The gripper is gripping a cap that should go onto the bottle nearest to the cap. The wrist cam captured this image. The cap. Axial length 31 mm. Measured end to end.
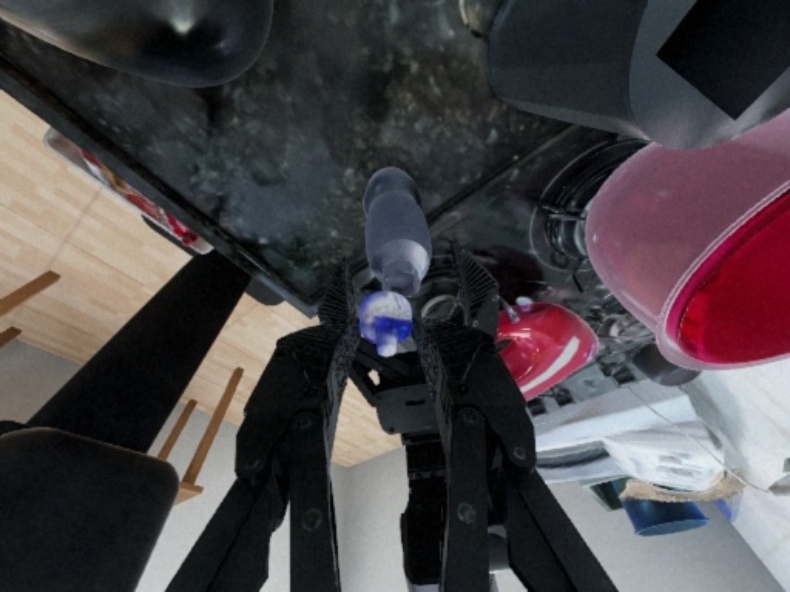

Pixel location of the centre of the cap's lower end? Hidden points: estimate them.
[385, 310]

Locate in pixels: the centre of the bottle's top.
[401, 285]

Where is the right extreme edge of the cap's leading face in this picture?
[410, 308]

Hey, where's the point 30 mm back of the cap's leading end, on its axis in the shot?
[386, 349]

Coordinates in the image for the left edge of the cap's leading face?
[360, 312]

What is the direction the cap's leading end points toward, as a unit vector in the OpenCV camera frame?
[-0.04, -0.61, 0.79]

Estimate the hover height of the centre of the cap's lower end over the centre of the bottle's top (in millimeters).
18.3 mm

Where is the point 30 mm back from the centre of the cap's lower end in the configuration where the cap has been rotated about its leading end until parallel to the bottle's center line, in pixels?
[387, 349]

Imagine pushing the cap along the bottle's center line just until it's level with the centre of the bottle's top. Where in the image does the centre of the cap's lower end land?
[384, 291]

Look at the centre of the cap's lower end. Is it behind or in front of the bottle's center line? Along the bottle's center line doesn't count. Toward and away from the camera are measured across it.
Behind
